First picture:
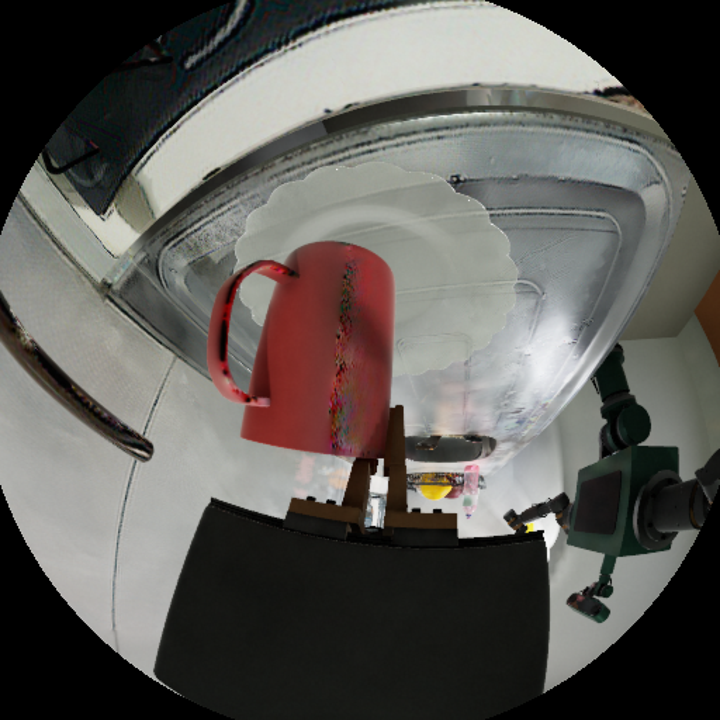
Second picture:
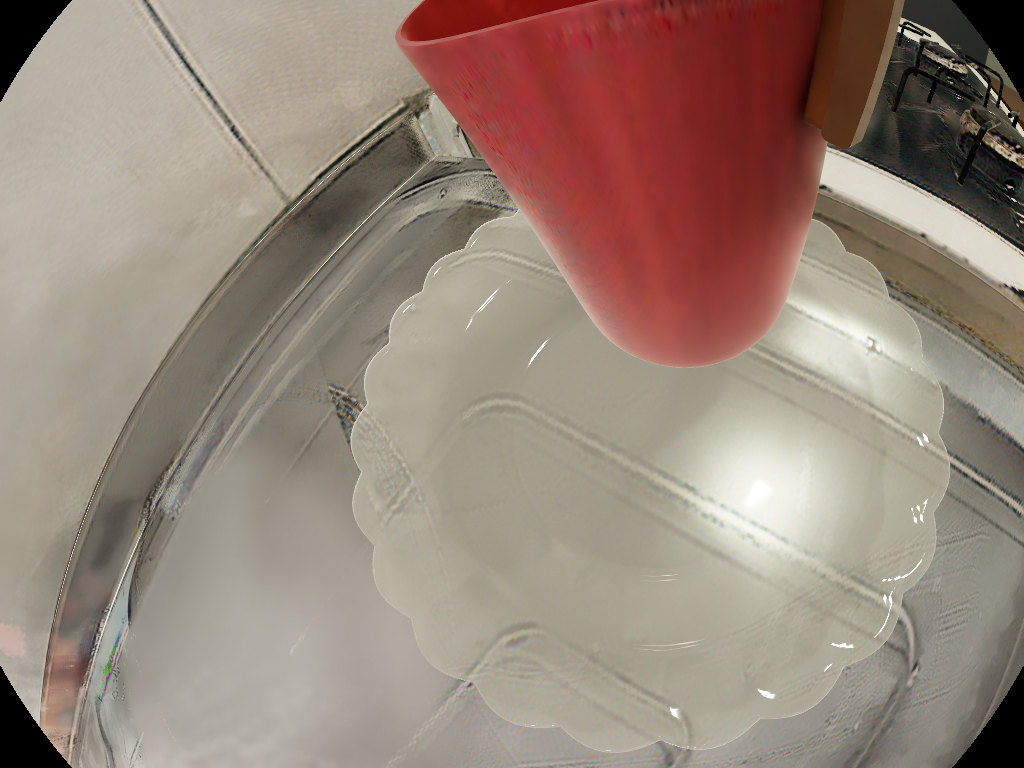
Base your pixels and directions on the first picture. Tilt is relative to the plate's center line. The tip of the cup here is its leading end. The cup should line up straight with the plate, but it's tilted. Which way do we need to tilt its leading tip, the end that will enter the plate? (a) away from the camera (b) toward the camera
a

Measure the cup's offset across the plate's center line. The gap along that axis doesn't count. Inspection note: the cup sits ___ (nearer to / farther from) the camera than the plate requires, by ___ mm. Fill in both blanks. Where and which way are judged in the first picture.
Nearer to, 31.0 mm

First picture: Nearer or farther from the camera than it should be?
nearer

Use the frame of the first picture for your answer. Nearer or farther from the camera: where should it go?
farther

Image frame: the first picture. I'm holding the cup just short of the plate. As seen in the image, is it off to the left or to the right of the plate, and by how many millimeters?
To the left, 26.7 mm

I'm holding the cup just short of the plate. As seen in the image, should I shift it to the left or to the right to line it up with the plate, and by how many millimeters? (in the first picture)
To the right, 26.7 mm

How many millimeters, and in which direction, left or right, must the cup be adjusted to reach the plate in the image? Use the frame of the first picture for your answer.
26.7 mm, right

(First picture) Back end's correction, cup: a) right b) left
b

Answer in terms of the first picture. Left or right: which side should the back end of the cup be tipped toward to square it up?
Left
